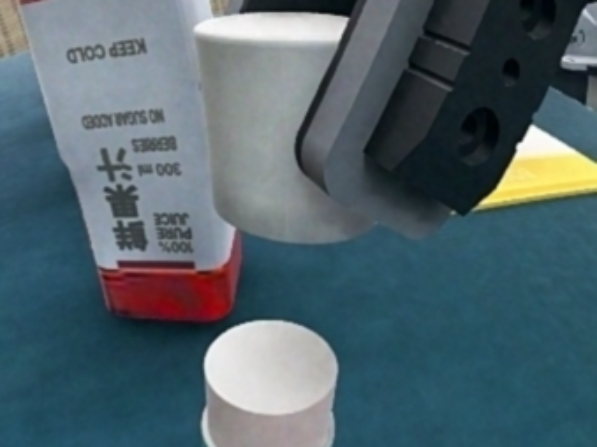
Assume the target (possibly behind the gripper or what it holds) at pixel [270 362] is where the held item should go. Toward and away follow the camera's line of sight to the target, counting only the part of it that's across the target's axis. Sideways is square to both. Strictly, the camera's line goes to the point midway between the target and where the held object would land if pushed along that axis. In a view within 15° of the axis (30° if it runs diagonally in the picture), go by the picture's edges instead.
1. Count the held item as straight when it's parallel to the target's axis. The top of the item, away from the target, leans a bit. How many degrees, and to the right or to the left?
2° to the right
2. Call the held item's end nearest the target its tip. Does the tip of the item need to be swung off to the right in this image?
Yes.
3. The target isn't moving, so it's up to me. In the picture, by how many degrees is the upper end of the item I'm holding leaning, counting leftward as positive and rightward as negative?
-2°
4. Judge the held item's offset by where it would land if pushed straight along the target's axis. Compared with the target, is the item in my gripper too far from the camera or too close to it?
It's too far from the camera.
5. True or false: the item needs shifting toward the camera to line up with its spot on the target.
True
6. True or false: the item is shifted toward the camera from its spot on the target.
False
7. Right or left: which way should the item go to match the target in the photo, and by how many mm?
Left, 3.9 mm
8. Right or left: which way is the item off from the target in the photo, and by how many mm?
Right, 3.9 mm
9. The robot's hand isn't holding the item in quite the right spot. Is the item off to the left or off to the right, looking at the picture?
It's off to the right.
